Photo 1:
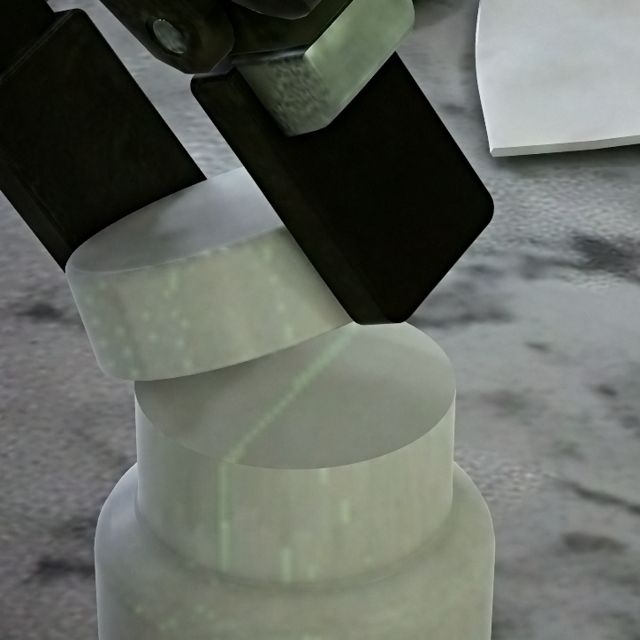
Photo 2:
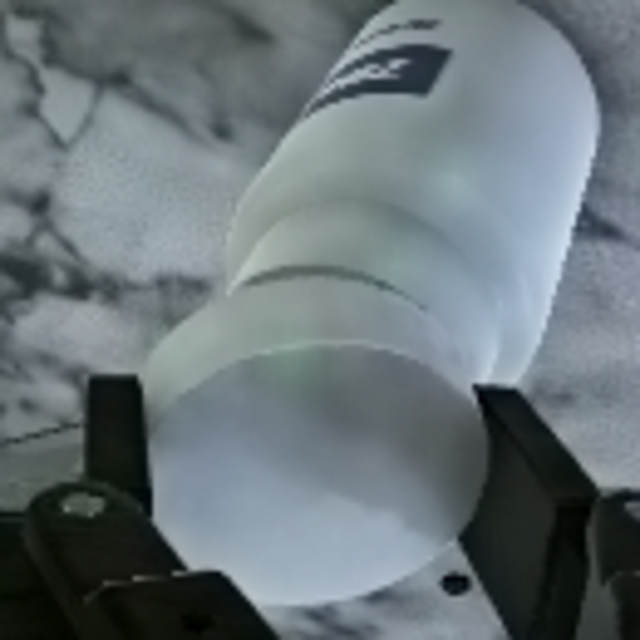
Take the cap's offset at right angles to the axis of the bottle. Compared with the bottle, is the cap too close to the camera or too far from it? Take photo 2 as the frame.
Too close
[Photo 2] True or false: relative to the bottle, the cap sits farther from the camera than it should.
False
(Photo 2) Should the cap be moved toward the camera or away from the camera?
away from the camera
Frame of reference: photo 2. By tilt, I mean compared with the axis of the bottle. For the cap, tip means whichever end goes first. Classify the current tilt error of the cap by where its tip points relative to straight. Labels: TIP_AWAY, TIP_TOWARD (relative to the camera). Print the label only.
TIP_AWAY
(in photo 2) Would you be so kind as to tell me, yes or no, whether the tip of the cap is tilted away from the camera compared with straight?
Yes
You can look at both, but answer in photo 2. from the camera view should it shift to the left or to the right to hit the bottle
to the right
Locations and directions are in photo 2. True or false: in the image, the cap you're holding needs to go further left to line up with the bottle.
False
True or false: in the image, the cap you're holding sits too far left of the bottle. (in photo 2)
True
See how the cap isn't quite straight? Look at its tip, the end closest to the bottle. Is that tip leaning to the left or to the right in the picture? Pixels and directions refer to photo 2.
Left
